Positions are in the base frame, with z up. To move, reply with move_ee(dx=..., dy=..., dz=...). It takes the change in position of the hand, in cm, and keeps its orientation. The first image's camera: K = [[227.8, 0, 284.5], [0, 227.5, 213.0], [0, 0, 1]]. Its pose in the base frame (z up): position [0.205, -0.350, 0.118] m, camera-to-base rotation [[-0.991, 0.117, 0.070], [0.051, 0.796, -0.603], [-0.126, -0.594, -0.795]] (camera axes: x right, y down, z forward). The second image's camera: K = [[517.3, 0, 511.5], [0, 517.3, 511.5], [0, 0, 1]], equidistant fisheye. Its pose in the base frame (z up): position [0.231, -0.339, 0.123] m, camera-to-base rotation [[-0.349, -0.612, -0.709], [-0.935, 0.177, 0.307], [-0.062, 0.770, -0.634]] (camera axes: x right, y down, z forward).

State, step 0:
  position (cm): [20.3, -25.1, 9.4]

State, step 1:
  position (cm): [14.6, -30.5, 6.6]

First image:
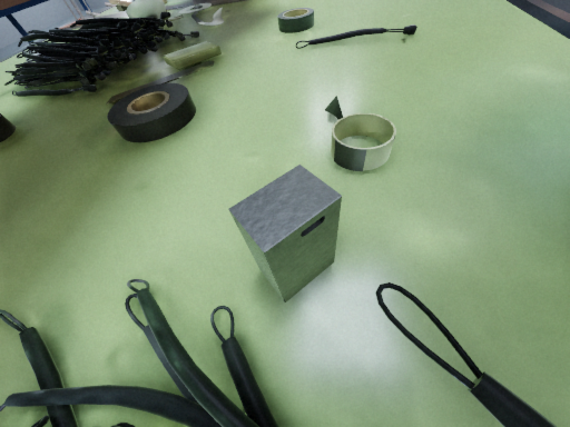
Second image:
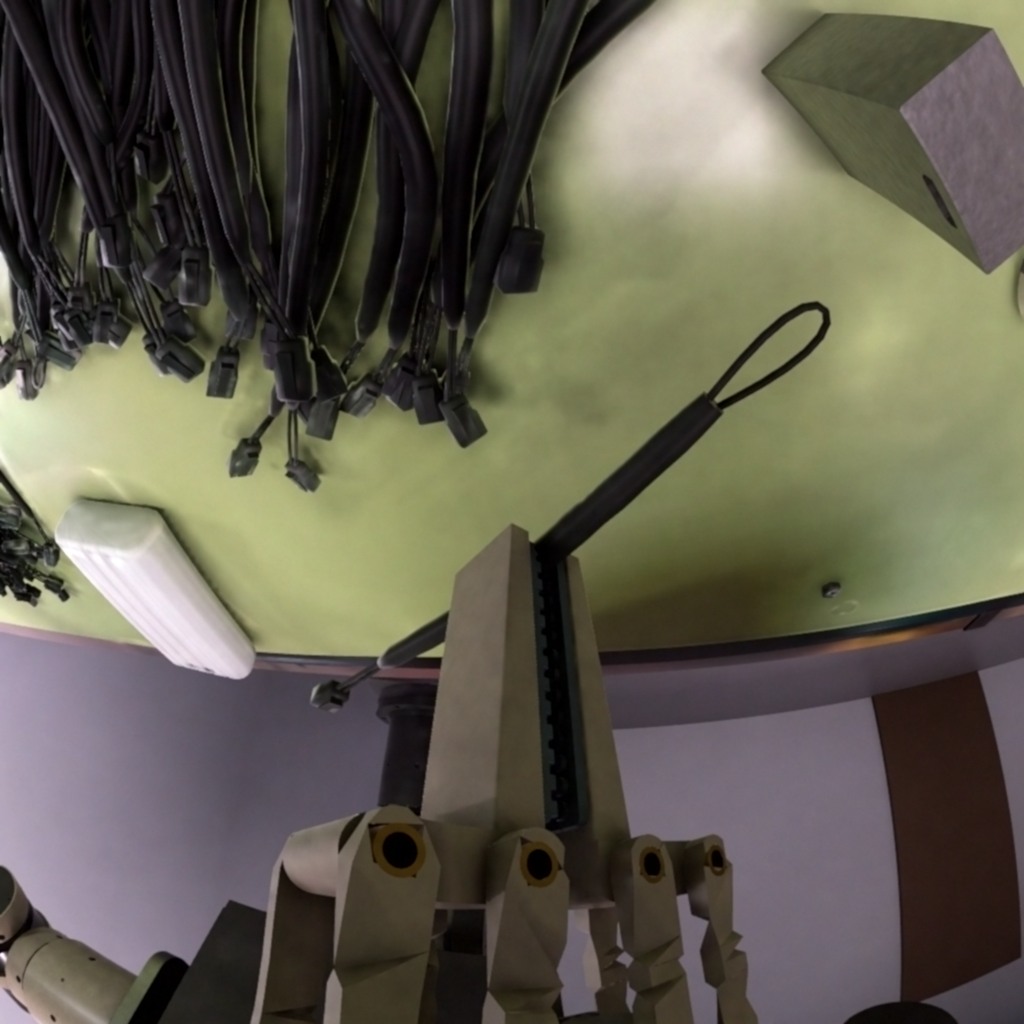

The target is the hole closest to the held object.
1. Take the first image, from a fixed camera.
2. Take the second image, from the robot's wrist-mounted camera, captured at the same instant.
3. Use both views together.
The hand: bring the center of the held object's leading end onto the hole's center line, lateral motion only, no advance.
move_ee(dx=-0.1, dy=-0.1, dz=-0.4)

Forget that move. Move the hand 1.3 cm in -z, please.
move_ee(dx=0.0, dy=0.0, dz=-1.3)

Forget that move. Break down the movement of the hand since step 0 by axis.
[-5.7, -5.4, -2.8]
